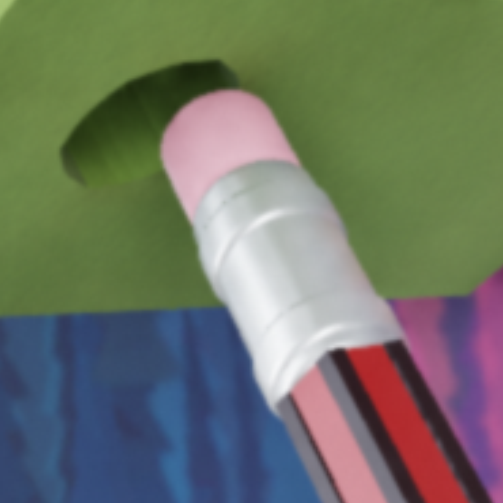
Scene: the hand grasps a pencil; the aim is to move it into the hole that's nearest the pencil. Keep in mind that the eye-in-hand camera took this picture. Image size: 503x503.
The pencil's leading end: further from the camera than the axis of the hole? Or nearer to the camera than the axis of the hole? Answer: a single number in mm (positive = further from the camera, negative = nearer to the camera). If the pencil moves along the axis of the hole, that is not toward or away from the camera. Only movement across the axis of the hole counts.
3
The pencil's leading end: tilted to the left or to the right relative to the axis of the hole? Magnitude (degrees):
1° right
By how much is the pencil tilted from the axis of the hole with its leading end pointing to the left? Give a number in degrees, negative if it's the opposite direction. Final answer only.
-1
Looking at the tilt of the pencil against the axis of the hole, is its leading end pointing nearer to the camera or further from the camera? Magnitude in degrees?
20° further
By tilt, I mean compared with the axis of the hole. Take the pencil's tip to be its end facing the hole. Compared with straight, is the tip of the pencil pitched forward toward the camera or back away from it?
The tip is pitched back away from the camera.
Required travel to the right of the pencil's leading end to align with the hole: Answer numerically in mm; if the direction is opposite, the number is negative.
-3
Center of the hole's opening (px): x=151, y=125
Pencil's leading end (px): x=213, y=131
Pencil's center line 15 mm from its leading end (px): x=301, y=302
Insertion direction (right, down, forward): [-0.43, -0.85, 0.29]
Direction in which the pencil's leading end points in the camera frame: [-0.31, -0.74, 0.59]
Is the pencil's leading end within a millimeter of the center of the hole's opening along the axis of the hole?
Yes
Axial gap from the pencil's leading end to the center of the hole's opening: 1 mm
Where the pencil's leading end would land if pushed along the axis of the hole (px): x=206, y=118
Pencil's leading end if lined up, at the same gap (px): x=158, y=139
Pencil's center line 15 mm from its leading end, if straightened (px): x=326, y=338
